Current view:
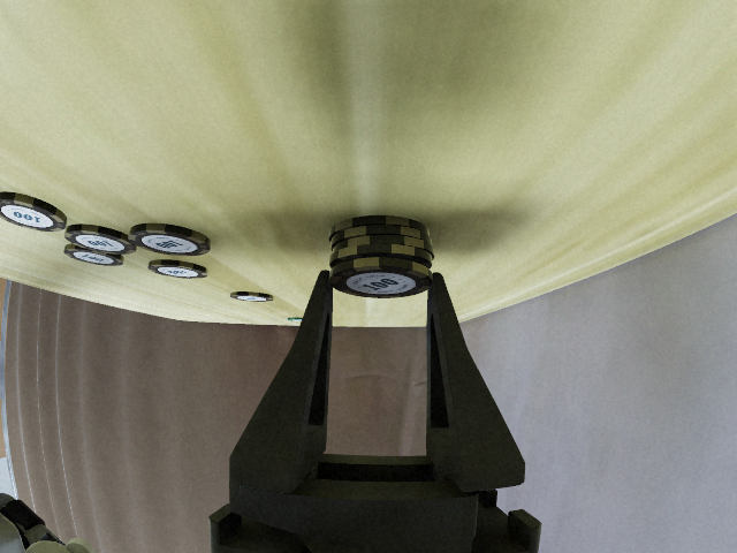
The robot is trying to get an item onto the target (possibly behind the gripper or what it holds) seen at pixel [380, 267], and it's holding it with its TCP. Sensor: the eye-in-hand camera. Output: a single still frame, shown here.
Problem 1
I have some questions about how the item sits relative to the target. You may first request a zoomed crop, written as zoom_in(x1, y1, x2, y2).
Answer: zoom_in(240, 140, 460, 360)
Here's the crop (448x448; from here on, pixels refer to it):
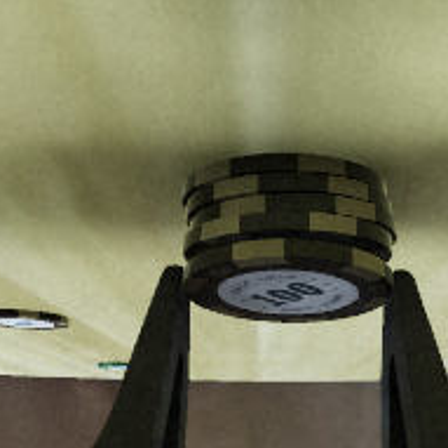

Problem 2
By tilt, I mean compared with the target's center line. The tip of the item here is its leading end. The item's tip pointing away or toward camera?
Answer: away

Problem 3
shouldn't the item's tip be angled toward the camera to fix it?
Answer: yes

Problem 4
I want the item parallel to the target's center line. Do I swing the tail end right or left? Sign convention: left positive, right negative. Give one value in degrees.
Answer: -1

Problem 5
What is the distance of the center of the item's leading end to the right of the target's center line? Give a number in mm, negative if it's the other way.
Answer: +0.1

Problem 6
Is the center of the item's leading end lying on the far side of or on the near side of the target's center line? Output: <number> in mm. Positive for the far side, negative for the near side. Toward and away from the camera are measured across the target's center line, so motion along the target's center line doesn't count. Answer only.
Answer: +0.2
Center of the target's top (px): (287, 259)
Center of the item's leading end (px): (288, 278)
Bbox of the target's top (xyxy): [185, 230, 393, 280]
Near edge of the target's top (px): (287, 229)
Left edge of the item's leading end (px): (183, 276)
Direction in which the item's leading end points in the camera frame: [0.03, -0.94, 0.33]
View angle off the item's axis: 71°
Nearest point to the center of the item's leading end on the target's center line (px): (287, 278)
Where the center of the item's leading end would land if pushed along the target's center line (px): (288, 259)
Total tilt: 7°
